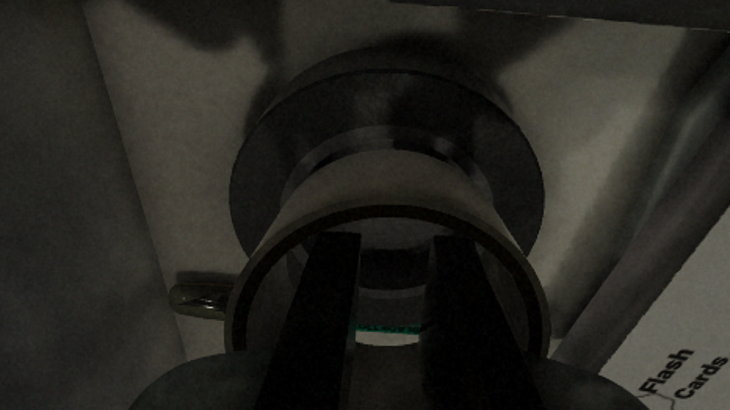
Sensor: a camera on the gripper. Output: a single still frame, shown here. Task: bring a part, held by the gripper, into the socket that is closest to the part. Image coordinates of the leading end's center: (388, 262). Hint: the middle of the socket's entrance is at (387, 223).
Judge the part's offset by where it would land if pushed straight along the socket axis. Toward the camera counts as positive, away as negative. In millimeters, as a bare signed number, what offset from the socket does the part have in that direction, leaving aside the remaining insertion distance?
11

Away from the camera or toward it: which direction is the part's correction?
Away from the camera.

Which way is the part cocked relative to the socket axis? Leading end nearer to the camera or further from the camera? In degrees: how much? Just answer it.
Further, 13 degrees

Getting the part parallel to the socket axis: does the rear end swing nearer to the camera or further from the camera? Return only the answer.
Further
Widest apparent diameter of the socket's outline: 188 px
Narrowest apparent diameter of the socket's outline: 151 px
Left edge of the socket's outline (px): (293, 221)
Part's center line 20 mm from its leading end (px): (388, 332)
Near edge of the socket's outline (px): (389, 138)
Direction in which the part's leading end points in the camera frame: [-0.03, -0.31, 0.95]
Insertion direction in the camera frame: [-0.01, -0.51, 0.86]
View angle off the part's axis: 30 degrees
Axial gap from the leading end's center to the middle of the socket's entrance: 26 mm
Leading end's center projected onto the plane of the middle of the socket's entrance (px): (390, 189)
